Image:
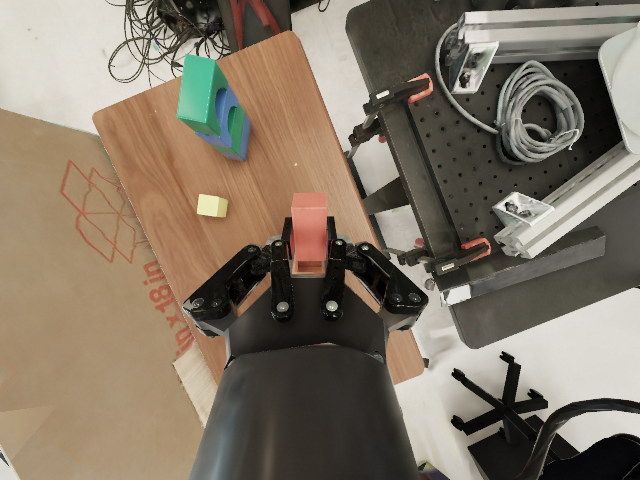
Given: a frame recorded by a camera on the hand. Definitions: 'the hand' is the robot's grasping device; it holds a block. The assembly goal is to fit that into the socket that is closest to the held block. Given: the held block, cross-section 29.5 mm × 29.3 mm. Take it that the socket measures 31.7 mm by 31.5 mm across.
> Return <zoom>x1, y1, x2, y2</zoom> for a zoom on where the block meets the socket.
<zoom>240, 180, 370, 310</zoom>
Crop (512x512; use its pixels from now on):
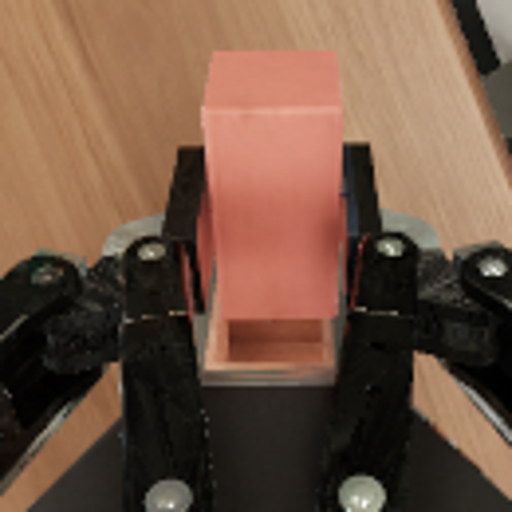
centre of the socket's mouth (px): (271, 323)
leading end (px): (279, 282)
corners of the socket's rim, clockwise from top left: (222, 287), (323, 287), (325, 362), (213, 363)
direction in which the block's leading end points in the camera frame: [-0.01, 0.79, 0.62]
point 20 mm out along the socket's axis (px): (269, 272)
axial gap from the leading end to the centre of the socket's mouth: 25 mm
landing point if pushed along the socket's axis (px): (281, 348)
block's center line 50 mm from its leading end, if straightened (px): (273, 117)
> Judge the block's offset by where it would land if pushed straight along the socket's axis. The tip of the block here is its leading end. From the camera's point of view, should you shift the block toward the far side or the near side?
The far side
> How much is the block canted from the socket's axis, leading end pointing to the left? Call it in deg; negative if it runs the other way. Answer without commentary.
0
